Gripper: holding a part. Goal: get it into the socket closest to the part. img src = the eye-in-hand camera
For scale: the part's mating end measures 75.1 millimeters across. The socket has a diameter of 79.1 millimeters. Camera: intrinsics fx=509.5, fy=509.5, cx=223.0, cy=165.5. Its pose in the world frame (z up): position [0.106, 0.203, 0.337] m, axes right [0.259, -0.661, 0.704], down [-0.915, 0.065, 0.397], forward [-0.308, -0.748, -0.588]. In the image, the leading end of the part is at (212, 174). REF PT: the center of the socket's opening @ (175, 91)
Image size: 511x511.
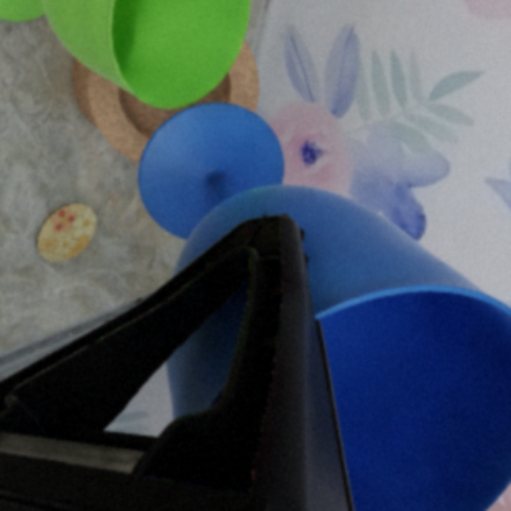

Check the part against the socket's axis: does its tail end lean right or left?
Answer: right

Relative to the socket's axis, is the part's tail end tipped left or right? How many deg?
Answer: 4° right

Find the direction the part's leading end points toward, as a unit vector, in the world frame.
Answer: [-0.03, -0.55, -0.83]

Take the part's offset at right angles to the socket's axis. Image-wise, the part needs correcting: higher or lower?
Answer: Higher

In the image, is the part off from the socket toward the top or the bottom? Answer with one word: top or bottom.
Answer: bottom

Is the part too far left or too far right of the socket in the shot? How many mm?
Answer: Right, 9.4 mm

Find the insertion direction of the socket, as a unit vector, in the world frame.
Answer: [0.00, -0.60, -0.80]

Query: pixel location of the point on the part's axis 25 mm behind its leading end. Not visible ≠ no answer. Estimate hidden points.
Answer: (224, 193)

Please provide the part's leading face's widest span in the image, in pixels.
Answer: 148

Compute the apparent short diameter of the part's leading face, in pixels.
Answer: 135

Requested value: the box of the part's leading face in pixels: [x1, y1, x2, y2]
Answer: [137, 101, 282, 241]

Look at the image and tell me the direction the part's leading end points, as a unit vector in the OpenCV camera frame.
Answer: [-0.23, -0.34, 0.91]

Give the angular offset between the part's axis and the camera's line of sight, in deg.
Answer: 24

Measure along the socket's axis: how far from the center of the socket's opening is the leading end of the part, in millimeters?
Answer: Can't tell exactly when looking along the axis: about 103 to 140 mm. A look from the side would settle it.

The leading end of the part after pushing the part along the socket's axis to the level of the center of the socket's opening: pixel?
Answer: (189, 113)

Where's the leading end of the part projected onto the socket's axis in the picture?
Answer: (193, 144)
